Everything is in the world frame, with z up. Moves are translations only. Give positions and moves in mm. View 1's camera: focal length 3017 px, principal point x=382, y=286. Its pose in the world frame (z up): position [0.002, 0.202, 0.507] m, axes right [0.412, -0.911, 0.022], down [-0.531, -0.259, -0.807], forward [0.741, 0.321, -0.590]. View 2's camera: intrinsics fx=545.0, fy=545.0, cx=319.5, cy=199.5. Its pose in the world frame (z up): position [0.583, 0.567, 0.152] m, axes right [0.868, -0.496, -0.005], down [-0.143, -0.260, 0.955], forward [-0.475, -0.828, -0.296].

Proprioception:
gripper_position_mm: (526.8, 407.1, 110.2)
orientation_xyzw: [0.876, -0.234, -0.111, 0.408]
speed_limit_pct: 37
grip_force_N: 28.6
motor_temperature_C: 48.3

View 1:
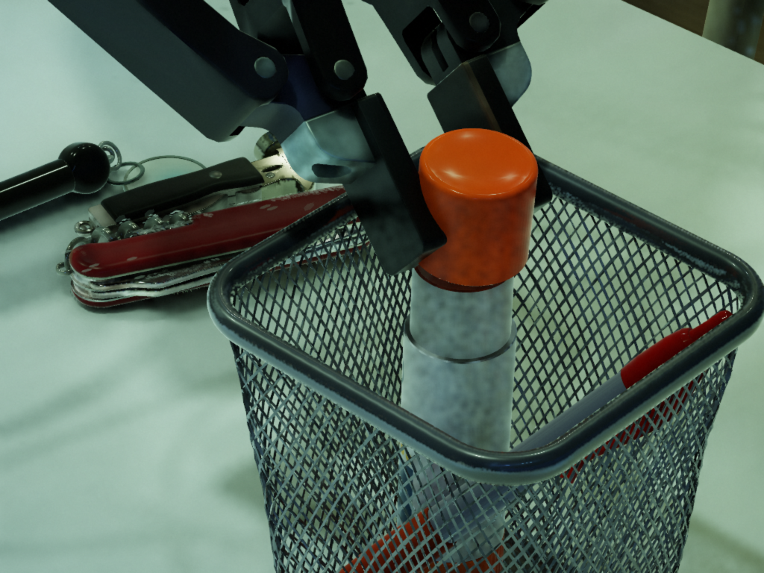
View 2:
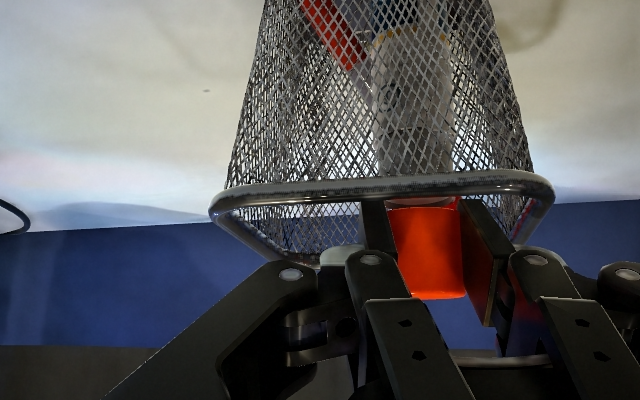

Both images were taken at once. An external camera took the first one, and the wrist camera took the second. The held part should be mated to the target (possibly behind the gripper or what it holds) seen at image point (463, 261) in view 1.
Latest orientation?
[0.876, -0.234, -0.111, 0.408]

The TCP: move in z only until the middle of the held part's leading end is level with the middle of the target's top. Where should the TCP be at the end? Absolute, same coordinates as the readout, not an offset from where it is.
(526.8, 407.1, 105.8)
